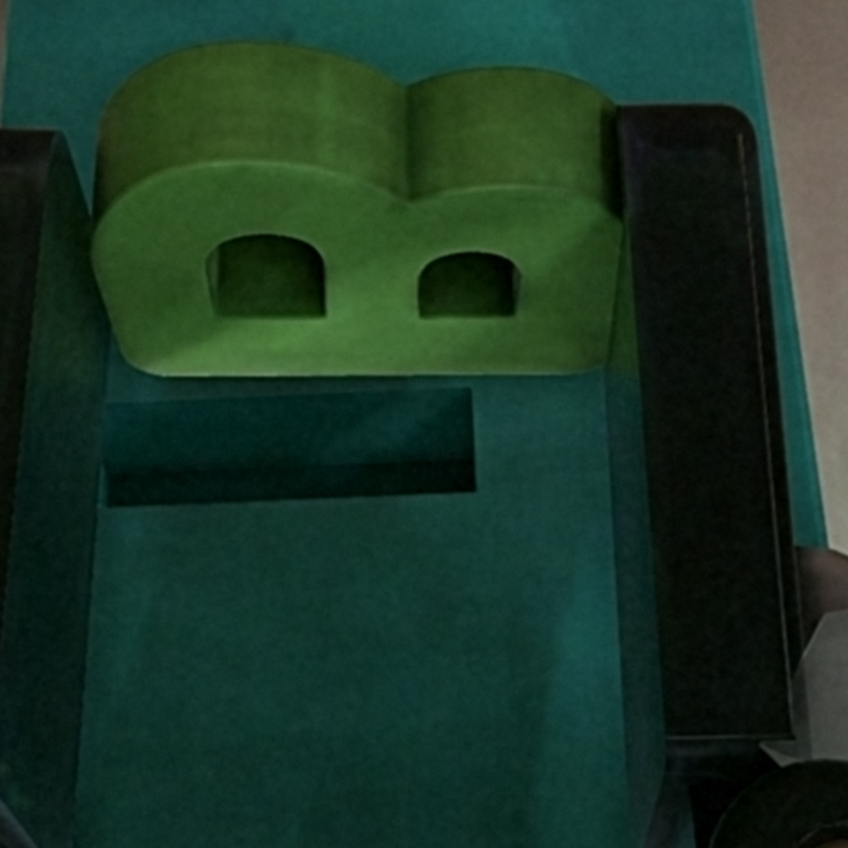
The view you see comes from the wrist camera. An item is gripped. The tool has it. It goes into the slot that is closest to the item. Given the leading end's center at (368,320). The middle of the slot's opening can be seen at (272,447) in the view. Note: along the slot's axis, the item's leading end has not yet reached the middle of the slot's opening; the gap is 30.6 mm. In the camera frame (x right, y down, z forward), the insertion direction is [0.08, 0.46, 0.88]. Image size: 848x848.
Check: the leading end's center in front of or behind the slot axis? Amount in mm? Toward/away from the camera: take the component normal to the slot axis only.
In front, 6.0 mm

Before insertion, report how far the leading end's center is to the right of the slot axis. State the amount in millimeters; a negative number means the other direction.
8.5

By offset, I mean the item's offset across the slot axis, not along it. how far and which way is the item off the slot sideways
8.5 mm right

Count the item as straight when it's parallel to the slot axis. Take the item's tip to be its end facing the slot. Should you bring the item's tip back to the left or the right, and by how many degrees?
The right, 4°

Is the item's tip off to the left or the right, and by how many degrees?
The left, 4°

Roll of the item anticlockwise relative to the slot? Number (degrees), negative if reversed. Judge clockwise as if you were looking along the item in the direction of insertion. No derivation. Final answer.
-1

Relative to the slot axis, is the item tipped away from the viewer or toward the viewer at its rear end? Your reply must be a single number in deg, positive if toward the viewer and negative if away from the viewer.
-1

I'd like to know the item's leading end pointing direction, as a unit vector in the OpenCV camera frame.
[0.02, 0.49, 0.87]

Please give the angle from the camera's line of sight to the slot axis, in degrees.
24°

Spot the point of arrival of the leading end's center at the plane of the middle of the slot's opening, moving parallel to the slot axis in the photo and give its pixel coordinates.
(391,495)
